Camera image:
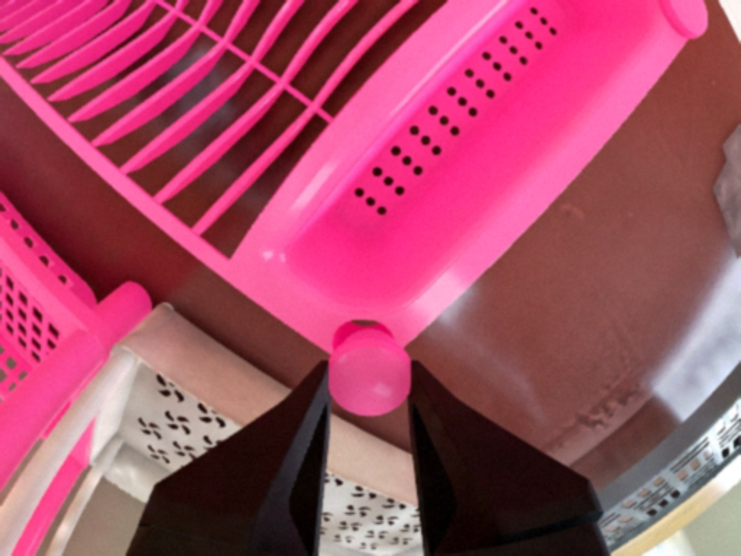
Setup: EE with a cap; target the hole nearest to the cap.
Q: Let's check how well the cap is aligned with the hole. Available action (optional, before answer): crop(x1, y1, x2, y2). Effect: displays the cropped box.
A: crop(280, 280, 430, 430)
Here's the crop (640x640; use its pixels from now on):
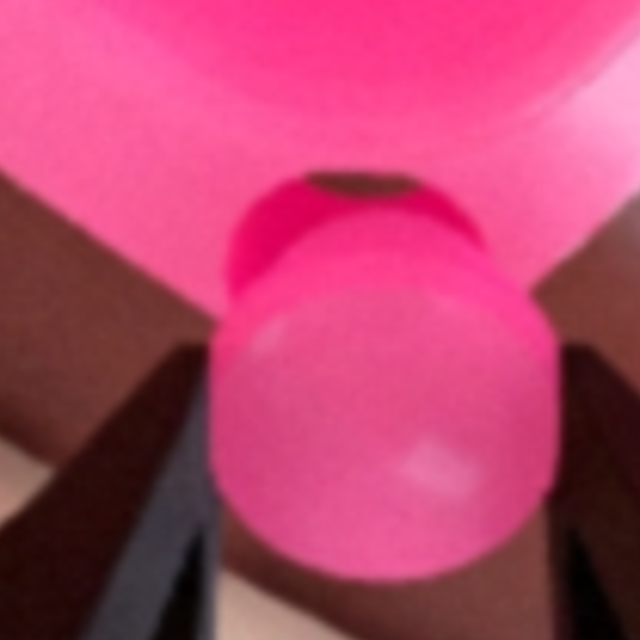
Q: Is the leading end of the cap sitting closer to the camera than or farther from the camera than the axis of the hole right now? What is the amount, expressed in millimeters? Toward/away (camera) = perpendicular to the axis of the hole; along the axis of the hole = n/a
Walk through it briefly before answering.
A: Leading end at [383, 323], hole at [358, 276]
Gap along the axis ≈ 3.3 mm
Pushed straight in, it lands at [383, 301]
Its miss has a component of 24.5 px farther from the camera
Scale that way ≈ 8.87 px/mm
Offset = 24.5 / 8.87 = 2.8 mm
Final answer: Farther, 2.8 mm
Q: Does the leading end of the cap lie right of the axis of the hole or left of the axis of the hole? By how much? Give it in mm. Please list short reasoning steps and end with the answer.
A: Leading end at [383, 323], hole at [358, 276]
Gap along the axis ≈ 3.3 mm
Pushed straight in, it lands at [383, 301]
Its miss has a component of 26.5 px right
Scale that way ≈ 11.09 px/mm
Offset = 26.5 / 11.09 = 2.4 mm
Final answer: Right, 2.4 mm
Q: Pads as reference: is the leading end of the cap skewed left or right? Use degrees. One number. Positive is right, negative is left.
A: 0
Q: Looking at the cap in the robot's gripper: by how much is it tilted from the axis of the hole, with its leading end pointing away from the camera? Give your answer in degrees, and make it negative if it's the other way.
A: 10
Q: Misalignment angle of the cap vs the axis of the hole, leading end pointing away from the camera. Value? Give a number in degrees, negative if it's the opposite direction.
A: 10
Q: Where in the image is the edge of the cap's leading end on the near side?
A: [387, 210]
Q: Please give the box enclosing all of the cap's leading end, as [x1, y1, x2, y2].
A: [260, 210, 507, 428]
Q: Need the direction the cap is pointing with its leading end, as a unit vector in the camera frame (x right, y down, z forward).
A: [-0.01, -0.25, 0.97]
